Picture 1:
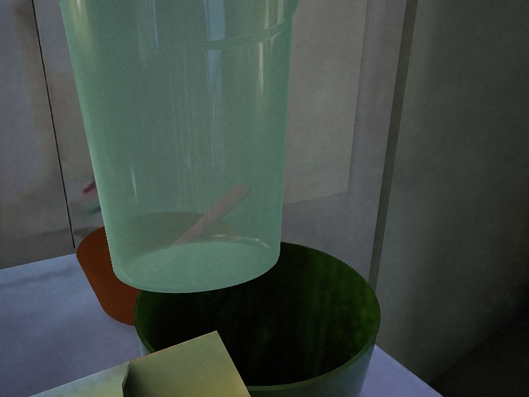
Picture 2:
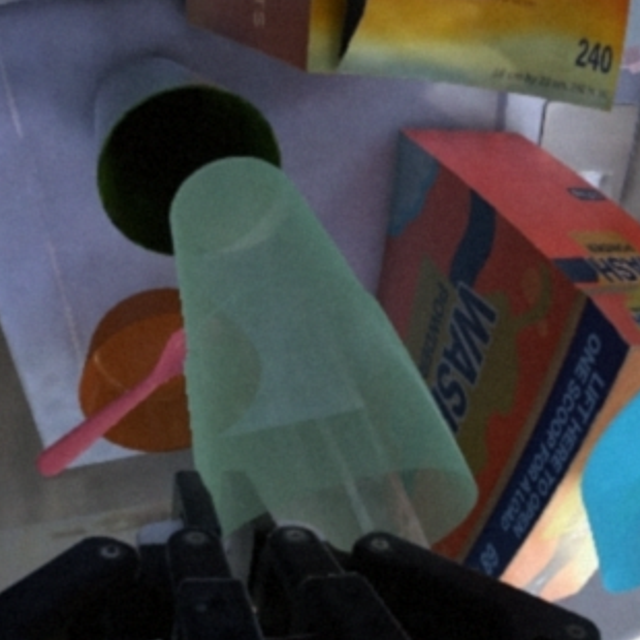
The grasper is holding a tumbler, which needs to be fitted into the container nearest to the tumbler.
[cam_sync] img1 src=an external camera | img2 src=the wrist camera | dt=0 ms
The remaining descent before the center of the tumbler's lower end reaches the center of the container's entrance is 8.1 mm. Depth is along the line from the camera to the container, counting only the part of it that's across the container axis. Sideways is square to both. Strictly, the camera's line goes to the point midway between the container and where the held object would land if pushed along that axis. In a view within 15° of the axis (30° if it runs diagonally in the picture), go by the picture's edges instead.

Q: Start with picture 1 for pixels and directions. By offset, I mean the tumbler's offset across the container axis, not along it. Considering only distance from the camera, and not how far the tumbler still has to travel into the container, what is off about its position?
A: It is too far from the camera
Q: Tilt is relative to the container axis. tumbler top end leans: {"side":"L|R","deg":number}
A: {"side":"L","deg":2}
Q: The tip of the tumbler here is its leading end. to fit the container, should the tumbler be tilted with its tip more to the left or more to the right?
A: left
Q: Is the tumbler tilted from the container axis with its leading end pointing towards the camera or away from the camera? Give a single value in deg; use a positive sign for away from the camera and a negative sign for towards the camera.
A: -10
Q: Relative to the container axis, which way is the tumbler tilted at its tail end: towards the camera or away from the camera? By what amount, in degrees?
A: 10° away
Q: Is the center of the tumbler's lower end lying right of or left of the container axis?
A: Left
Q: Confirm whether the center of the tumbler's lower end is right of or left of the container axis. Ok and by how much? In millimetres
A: 19 mm left
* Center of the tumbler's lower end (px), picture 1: (200, 262)
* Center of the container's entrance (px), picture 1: (258, 291)
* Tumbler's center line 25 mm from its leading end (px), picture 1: (195, 188)
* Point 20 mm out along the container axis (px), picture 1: (259, 236)
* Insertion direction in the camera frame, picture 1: [-0.02, 0.95, 0.32]
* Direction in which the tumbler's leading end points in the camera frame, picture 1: [0.03, 0.99, 0.15]
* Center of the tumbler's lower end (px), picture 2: (232, 208)
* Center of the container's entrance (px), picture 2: (191, 175)
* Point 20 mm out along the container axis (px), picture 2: (203, 195)
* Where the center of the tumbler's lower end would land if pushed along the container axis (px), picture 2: (227, 200)
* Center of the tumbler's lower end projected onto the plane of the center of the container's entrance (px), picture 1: (201, 283)
